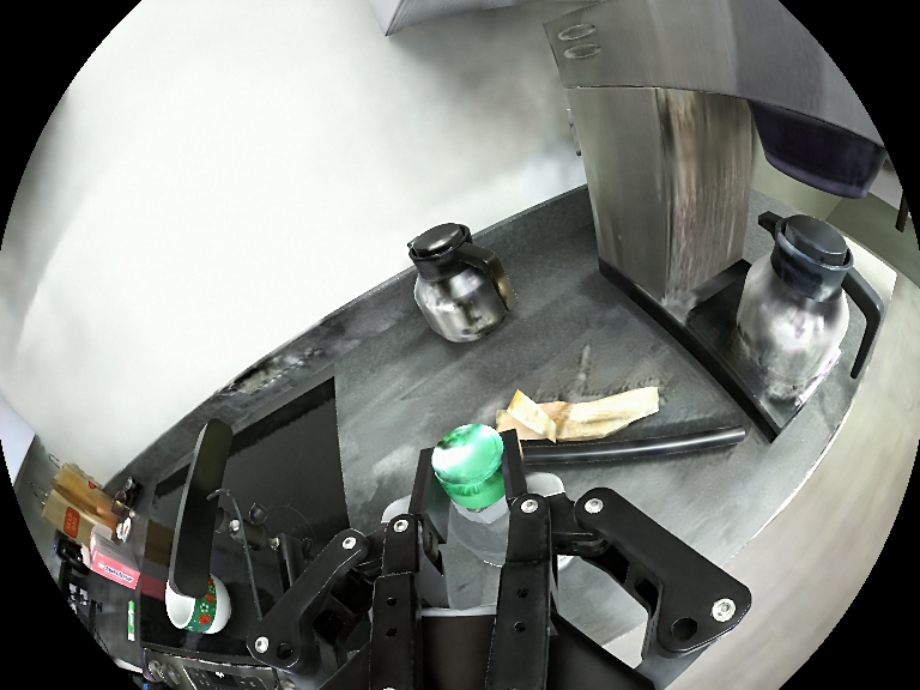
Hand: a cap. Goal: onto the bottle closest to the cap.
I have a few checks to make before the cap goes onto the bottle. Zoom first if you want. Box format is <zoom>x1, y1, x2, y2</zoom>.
<zoom>440, 420, 560, 540</zoom>
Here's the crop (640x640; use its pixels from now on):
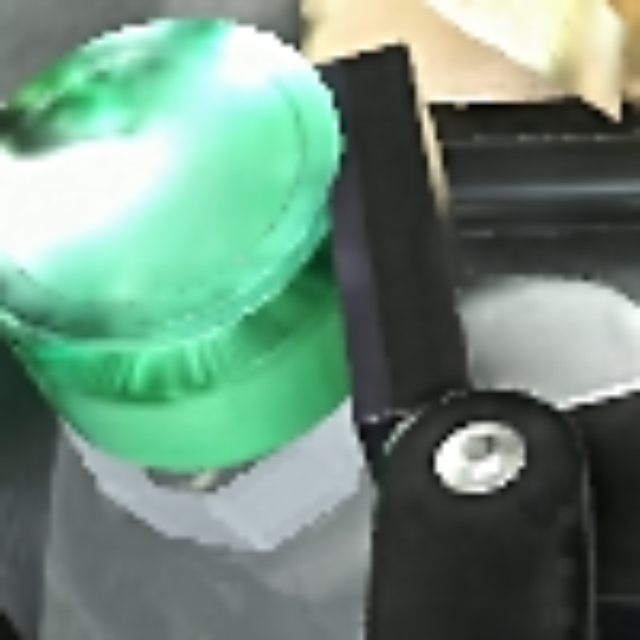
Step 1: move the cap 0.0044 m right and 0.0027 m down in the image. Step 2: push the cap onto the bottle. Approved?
Not yet. That move goes the wrong way. Swing the cap's back end 2° left and 12° down in the image, pivoting on its leading end. Shift the cap 0.0044 m left and 0.0027 m down in the image. Then guide it straight on.
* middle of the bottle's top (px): x=191, y=375
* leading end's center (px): x=212, y=309
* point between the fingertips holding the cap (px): x=184, y=187
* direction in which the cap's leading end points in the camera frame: [0.31, 0.80, 0.51]
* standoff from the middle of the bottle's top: 0.0079 m
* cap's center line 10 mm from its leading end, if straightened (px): x=172, y=265
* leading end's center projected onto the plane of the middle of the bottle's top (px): x=240, y=339
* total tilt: 12°
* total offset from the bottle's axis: 0.0051 m
